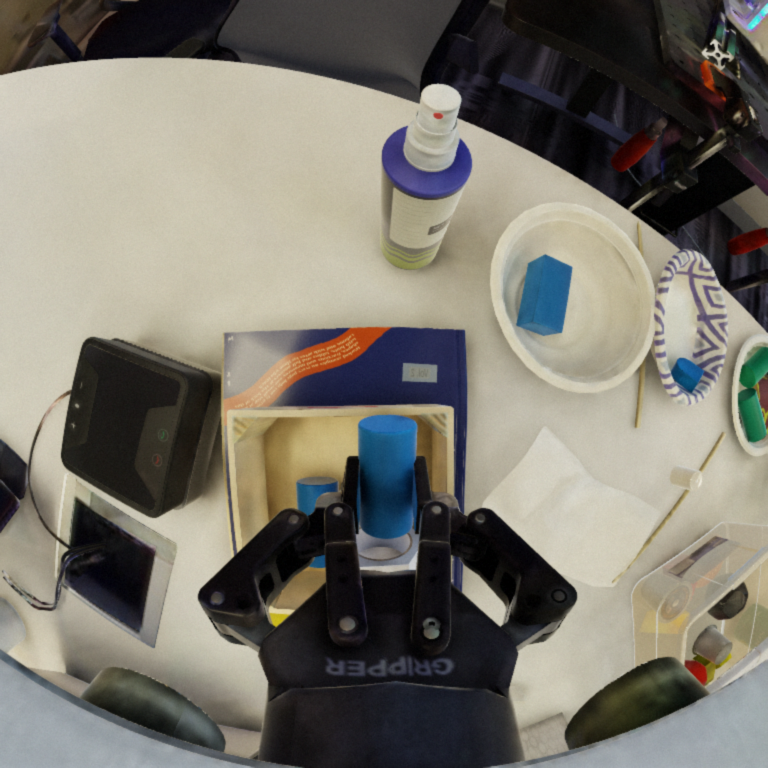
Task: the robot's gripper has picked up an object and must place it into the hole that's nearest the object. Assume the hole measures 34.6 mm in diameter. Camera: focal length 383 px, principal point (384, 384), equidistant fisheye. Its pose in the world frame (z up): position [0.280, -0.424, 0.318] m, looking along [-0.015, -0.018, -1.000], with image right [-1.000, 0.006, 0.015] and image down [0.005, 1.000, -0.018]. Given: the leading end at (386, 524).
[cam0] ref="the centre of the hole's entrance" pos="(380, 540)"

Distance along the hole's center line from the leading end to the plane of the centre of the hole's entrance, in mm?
14 mm
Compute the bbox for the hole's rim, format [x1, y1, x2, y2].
[350, 524, 410, 559]
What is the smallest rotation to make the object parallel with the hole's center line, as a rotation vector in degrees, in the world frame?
[0, 0, 1]
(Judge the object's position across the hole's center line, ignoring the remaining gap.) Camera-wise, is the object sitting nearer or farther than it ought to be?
nearer
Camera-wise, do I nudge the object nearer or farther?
farther
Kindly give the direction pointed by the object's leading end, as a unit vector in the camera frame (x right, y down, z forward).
[-0.01, 0.97, 0.22]
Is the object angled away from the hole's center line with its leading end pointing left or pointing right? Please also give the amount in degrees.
Left, 1°
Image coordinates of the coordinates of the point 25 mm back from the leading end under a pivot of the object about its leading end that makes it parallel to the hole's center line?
(386, 485)
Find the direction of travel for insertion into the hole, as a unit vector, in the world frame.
[0.00, 0.97, -0.25]
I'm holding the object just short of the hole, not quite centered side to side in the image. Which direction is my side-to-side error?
Rightward.
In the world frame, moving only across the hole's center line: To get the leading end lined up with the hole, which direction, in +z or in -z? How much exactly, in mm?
-z, 3 mm
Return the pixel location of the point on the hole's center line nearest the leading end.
(380, 521)
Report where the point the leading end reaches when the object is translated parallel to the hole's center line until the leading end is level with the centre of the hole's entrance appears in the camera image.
(386, 544)
